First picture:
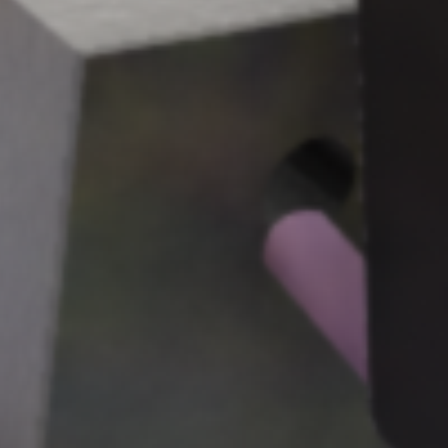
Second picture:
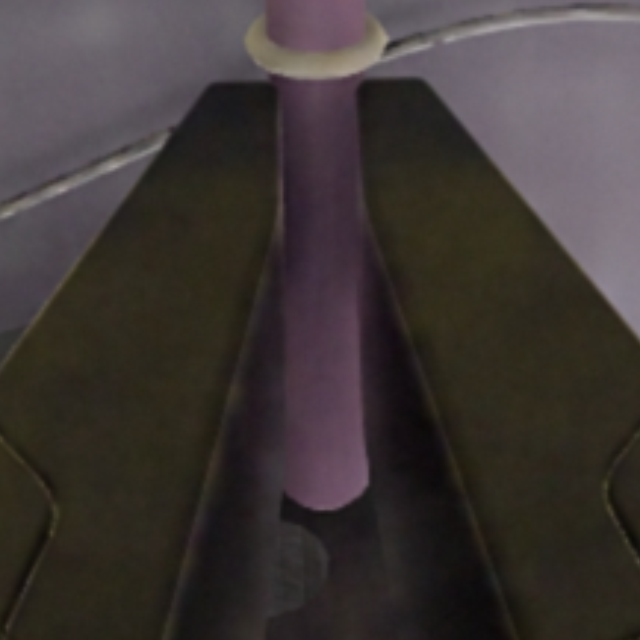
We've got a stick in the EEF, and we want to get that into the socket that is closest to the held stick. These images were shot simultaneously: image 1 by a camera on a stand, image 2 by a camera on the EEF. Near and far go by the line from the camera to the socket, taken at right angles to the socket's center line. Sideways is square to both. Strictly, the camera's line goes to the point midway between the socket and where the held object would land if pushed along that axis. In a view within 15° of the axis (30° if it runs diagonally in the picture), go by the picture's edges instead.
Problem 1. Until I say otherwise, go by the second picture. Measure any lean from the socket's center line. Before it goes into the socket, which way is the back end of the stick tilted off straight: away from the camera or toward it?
The back end is tilted 7° away from the camera.
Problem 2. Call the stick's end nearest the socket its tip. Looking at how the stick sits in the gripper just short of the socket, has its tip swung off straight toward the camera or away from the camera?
Its tip has swung 7° toward the camera.
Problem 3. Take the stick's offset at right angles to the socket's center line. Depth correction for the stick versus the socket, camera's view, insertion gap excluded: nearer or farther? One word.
nearer
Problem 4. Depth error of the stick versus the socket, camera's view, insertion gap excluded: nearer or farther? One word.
farther
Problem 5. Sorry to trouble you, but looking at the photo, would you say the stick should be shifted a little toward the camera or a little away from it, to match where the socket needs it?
toward
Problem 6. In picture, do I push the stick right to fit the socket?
No
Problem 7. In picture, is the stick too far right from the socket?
Yes
